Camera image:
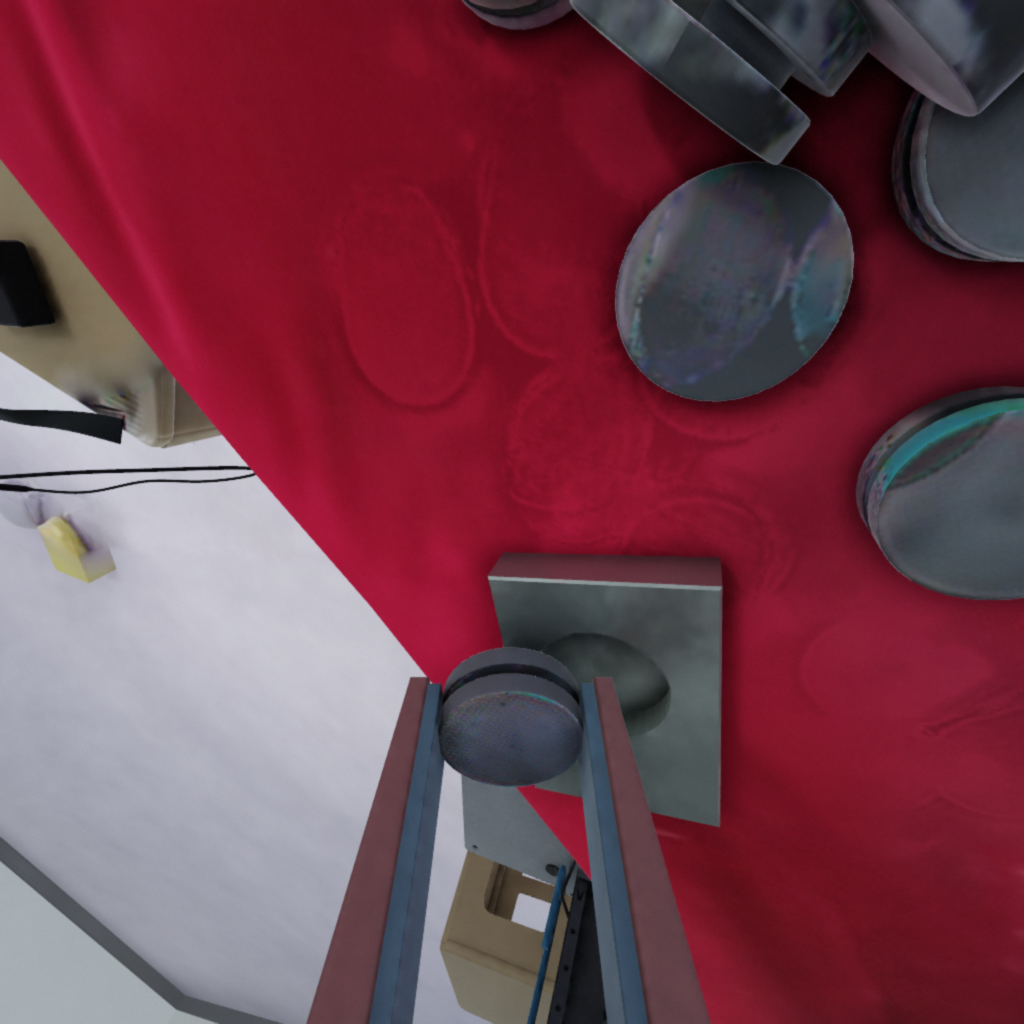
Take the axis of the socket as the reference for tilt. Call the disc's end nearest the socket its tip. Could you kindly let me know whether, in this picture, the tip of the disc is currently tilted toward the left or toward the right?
The tip is tilted toward the left.

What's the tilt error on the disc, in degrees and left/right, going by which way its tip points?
19° left

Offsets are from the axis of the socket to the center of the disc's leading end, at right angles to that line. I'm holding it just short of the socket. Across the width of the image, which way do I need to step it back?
To the right.

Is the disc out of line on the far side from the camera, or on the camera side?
On the far side from the camera, 3.9 mm.

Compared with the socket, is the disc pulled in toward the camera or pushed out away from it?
Pushed out
